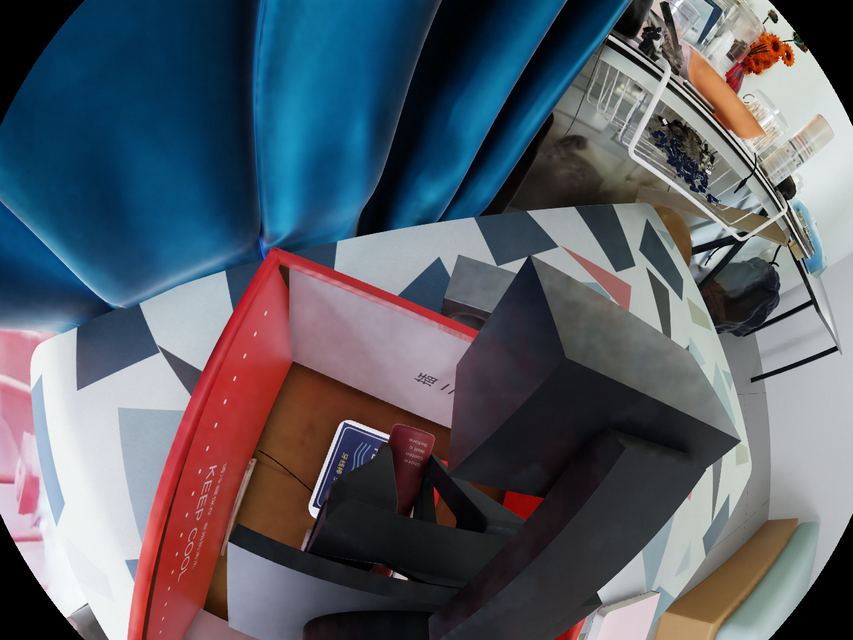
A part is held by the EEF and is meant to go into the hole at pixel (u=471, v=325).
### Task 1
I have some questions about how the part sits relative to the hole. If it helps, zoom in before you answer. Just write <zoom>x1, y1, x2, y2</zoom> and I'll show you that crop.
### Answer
<zoom>240, 120, 590, 470</zoom>
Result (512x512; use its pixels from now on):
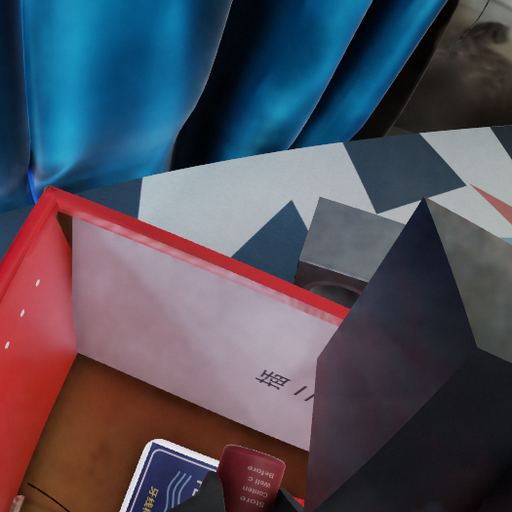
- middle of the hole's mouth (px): (339, 300)
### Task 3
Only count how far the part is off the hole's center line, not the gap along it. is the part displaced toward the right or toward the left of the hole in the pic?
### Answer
toward the left
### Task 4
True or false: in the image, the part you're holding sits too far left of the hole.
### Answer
True
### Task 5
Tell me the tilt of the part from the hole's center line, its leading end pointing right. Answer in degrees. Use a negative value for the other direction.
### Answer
0
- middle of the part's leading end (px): (256, 453)
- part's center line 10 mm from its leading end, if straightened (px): (247, 479)
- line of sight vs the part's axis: 85°
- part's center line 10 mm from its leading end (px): (247, 479)
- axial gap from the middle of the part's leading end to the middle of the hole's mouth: 76 mm
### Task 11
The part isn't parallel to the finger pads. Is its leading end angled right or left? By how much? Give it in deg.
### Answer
0°
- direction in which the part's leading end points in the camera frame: [0.30, -0.86, 0.41]
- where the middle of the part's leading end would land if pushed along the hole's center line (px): (314, 271)
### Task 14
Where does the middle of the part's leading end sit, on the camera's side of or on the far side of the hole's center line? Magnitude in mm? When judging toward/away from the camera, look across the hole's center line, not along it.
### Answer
20 mm to the camera's side
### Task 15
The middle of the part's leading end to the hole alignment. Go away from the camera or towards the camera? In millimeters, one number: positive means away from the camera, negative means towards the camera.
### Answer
20
